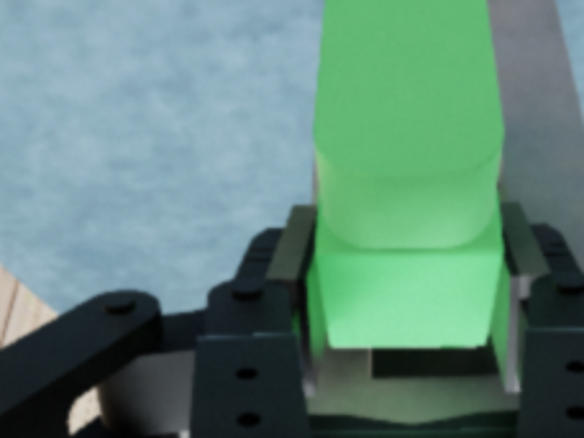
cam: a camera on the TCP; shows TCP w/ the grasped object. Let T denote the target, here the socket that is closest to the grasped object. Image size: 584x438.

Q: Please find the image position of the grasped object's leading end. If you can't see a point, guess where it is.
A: (406, 221)
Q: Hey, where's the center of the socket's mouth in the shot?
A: (441, 245)
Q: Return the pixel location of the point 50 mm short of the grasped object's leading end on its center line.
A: (409, 58)
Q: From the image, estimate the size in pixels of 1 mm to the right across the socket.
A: 4.5
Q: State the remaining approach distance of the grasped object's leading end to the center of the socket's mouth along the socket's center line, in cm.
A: 0.48 cm
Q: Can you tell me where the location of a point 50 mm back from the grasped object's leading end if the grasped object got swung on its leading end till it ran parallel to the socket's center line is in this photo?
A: (407, 63)
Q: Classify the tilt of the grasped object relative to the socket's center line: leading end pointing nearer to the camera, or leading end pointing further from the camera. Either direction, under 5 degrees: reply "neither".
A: neither
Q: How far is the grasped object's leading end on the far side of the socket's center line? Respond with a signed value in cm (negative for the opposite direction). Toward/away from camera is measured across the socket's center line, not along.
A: 0.30
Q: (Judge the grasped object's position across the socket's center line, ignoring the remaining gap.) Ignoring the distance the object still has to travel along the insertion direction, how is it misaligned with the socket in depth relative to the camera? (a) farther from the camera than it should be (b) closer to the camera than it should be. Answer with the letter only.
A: a
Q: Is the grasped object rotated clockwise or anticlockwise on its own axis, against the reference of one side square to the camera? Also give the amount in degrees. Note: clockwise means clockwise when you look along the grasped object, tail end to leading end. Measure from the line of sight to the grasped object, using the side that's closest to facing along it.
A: Anticlockwise, 2 degrees
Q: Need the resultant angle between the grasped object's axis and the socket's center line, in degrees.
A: 1 degree
